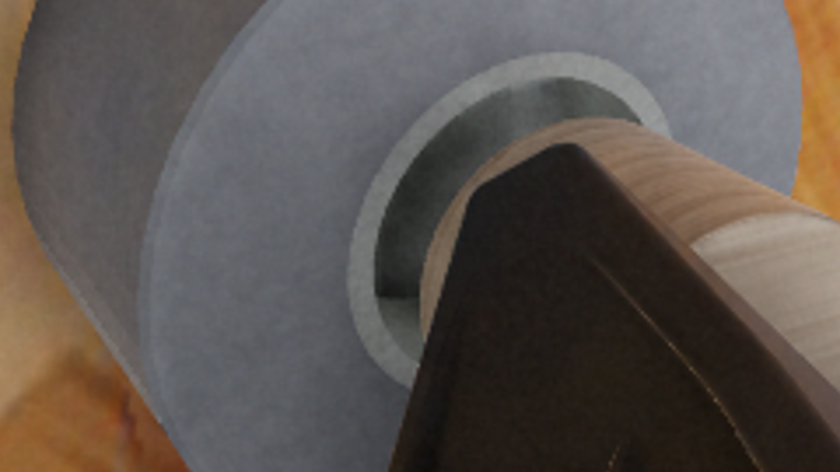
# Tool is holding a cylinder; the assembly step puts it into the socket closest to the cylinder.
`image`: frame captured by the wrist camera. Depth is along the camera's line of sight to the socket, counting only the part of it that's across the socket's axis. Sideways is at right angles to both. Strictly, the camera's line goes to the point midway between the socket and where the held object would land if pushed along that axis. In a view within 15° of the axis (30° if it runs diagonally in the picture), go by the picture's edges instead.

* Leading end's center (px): x=574, y=276
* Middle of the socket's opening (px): x=524, y=232
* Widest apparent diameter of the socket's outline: 333 px
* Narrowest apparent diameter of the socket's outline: 244 px
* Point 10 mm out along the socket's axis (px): x=582, y=278
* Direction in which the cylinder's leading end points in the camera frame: [-0.53, -0.26, 0.81]
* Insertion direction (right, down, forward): [-0.61, -0.38, 0.70]
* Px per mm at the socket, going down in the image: 10.4
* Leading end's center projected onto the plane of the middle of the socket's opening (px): x=521, y=234

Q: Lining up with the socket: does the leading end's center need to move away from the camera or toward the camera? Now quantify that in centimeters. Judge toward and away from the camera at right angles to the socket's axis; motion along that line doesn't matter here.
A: Away, 0.03 cm

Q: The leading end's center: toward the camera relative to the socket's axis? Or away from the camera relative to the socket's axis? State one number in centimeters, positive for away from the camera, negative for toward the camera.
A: -0.03

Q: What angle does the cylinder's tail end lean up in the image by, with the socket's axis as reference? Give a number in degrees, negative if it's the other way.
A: 2

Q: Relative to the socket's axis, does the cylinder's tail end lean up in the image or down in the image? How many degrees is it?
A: Up, 2 degrees

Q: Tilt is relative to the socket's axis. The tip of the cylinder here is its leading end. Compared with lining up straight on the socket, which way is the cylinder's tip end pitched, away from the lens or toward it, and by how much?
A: Away from the lens, 10°

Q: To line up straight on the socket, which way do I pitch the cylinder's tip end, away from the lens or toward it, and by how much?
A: Toward the lens, 10°
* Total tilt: 10 degrees
